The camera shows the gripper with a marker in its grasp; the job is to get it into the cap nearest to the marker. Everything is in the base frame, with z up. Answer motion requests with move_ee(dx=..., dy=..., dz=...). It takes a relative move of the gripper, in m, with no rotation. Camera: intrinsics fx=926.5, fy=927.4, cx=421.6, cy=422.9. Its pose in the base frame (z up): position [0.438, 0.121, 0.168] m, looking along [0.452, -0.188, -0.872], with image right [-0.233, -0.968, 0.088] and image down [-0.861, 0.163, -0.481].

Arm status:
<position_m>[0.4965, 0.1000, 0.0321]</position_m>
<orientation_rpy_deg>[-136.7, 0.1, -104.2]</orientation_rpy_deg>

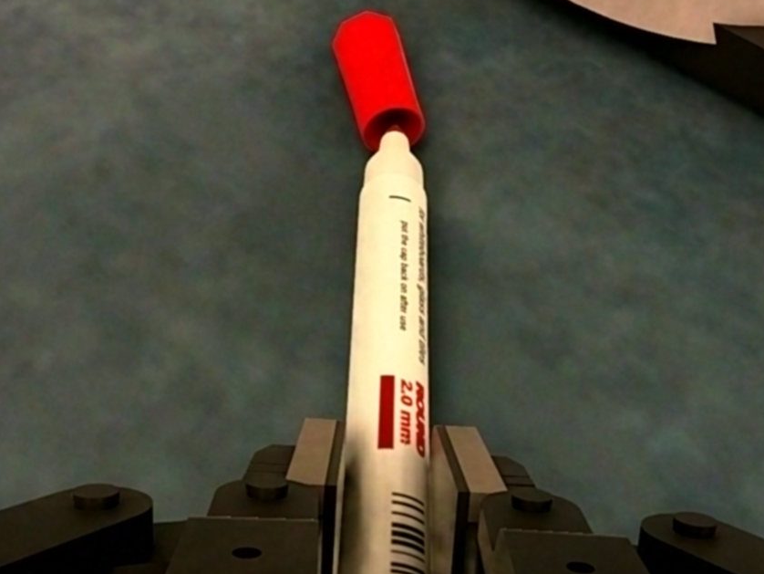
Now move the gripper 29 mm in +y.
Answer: move_ee(dx=0.0000, dy=0.0290, dz=0.0000)
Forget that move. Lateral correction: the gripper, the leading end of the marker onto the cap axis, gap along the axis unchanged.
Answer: move_ee(dx=0.0000, dy=-0.0001, dz=-0.0023)
